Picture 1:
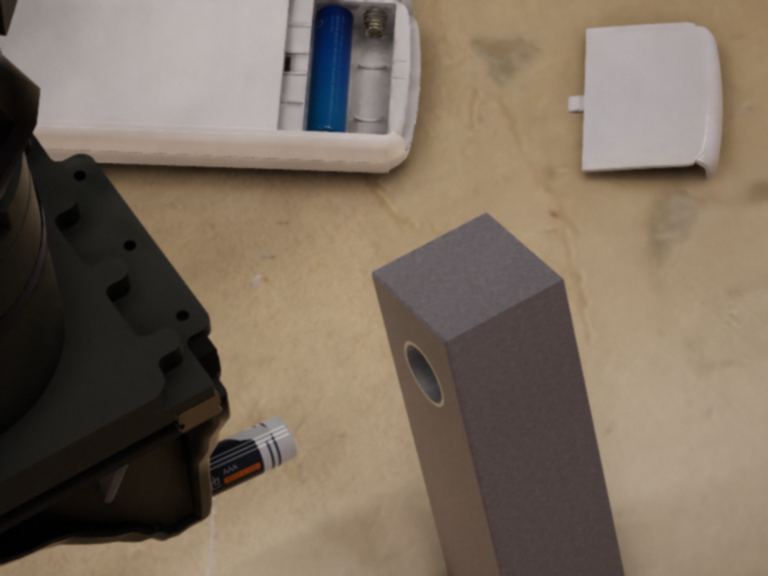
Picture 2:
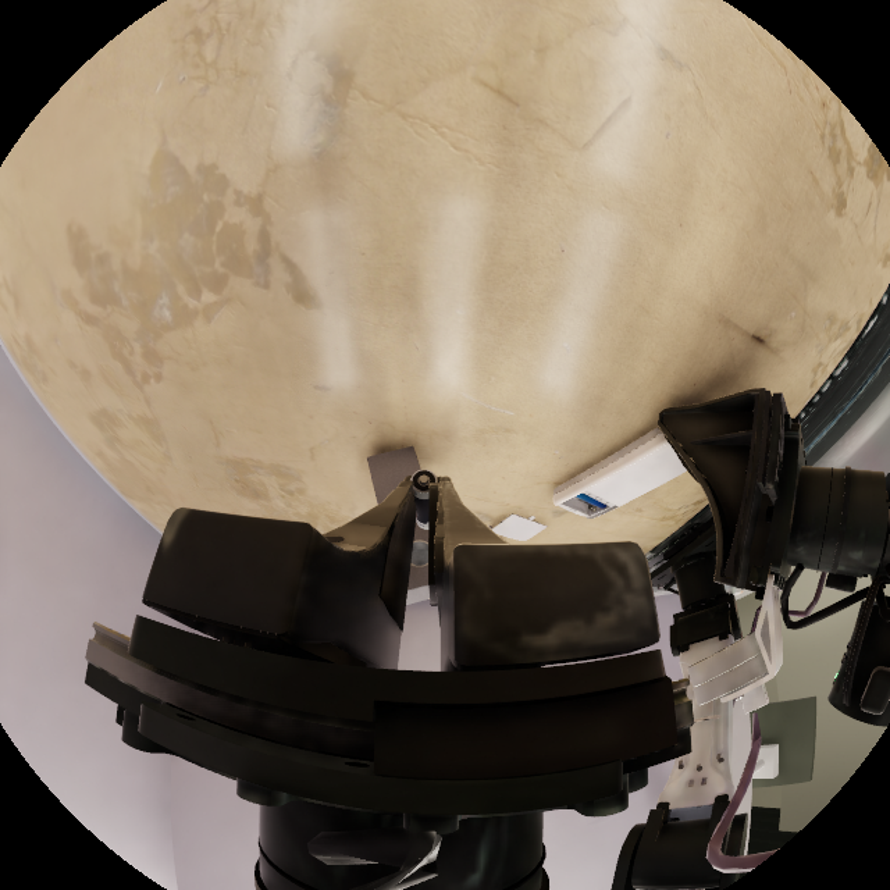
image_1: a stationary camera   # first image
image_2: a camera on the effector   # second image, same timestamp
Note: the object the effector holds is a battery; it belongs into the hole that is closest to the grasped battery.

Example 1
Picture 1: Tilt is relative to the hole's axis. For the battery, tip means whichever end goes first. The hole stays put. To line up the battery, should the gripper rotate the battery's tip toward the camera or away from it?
Rotate the tip 4.2° toward the camera.
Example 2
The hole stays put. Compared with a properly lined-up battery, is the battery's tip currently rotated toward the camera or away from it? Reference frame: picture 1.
The tip is rotated 4.2° away from the camera.
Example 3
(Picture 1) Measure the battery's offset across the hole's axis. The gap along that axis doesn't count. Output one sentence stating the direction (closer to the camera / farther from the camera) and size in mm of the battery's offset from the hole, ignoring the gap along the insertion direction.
The battery is 7 mm farther from the camera.
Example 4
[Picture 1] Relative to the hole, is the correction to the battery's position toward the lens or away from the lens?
Toward the lens
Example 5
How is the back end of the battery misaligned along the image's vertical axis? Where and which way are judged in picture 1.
Tilted up
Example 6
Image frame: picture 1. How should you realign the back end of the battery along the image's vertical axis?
Tilt it down
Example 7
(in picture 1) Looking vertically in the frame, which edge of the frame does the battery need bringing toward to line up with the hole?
The bottom edge
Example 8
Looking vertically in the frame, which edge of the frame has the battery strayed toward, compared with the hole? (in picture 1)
The top edge
